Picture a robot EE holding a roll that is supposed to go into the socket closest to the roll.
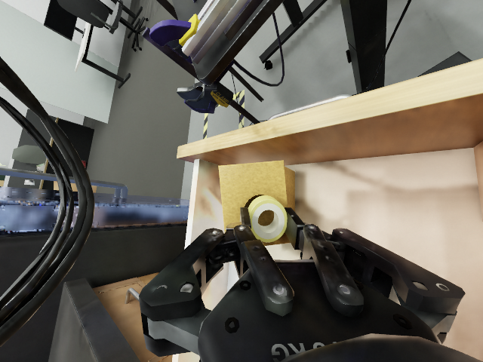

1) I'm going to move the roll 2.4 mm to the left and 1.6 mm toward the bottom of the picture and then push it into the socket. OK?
No. Swing the roll's back end 8° toward the top of the picture, pivoting on its leading end. Then make that move, and push it straight in.
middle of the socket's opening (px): [261, 216]
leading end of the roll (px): [264, 215]
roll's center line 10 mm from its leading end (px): [266, 219]
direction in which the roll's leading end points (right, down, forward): [-0.06, -0.15, 0.99]
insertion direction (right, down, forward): [-0.07, -0.01, 1.00]
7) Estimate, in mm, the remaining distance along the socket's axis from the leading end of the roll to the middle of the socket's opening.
Hard to tell from this far: probably 0 to 10 mm. A closer look would help.
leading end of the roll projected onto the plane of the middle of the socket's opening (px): [263, 214]
